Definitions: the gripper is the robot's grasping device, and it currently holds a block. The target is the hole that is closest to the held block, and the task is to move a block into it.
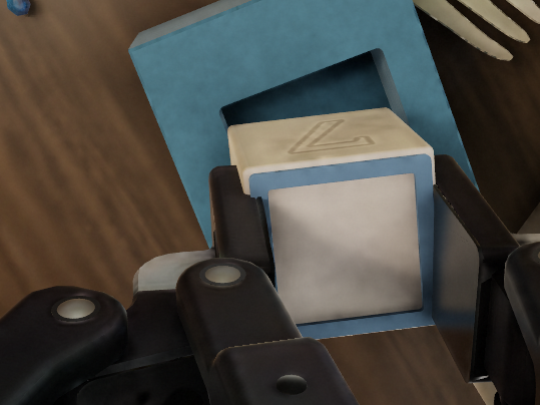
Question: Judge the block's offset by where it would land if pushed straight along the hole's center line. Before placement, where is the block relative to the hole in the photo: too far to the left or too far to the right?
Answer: It's too far to the left.

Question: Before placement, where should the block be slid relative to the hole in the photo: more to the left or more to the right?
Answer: It should be slid more to the right.

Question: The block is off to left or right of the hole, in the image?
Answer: Left

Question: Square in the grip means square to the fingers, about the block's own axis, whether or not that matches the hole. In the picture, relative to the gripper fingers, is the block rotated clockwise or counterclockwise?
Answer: It's rotated counterclockwise.

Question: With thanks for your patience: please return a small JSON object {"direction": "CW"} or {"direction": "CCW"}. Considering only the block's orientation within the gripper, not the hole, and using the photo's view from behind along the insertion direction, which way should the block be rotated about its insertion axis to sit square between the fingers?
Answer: {"direction": "CW"}

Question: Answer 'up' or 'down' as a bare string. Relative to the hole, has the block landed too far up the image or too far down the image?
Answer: down

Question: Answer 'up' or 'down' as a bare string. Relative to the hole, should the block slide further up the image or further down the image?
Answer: up

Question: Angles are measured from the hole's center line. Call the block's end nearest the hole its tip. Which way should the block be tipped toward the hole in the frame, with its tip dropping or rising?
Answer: dropping

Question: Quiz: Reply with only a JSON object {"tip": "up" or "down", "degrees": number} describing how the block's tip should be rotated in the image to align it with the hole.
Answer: {"tip": "down", "degrees": 3}

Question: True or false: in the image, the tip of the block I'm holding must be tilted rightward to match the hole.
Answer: True

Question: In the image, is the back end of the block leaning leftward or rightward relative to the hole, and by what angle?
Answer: Rightward, 3°

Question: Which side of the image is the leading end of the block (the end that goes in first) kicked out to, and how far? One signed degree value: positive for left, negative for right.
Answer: 3°

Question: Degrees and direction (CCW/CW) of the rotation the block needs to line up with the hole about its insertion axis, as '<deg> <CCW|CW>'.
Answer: 15 CCW

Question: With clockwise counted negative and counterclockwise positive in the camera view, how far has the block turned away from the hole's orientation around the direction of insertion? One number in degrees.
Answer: -15°

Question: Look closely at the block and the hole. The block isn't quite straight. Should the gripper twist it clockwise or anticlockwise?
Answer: anticlockwise
